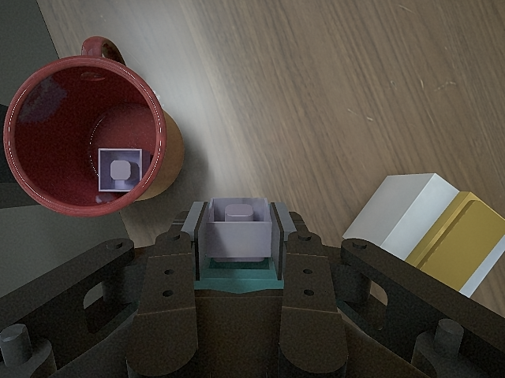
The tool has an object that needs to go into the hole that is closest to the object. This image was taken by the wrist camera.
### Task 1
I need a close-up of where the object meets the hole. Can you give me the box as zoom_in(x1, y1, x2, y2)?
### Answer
zoom_in(170, 170, 310, 310)
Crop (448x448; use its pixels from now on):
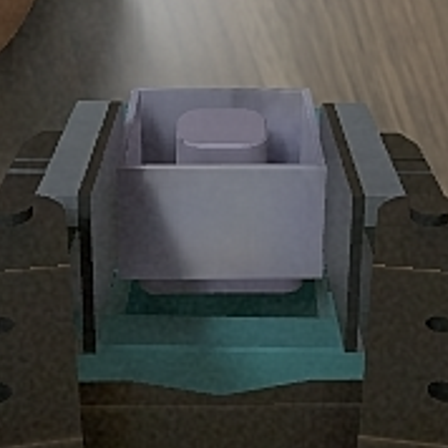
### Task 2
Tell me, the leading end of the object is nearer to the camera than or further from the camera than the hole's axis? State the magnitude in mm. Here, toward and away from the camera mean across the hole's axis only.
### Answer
0.4 mm nearer
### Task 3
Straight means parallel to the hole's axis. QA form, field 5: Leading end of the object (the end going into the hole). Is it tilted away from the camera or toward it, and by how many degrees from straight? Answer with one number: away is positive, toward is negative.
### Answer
3°
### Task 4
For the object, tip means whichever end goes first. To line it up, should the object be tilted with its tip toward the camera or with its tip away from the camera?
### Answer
Tilt it 3° with its tip toward the camera.
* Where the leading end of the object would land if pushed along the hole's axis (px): (221, 260)
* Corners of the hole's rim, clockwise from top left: (131, 211), (317, 214), (332, 318), (104, 314)
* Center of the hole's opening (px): (222, 259)
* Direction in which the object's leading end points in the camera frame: [-0.02, 0.94, 0.35]
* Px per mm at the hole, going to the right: 5.8
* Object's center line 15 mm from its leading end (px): (221, 172)
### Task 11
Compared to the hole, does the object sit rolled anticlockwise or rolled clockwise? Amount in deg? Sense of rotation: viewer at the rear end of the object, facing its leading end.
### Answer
2 degrees anticlockwise
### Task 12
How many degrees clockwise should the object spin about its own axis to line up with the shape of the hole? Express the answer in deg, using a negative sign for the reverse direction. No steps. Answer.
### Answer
2
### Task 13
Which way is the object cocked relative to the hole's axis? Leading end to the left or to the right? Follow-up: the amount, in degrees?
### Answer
0 degrees
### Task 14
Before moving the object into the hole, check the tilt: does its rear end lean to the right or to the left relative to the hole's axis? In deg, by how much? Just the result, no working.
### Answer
0 degrees
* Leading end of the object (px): (221, 250)
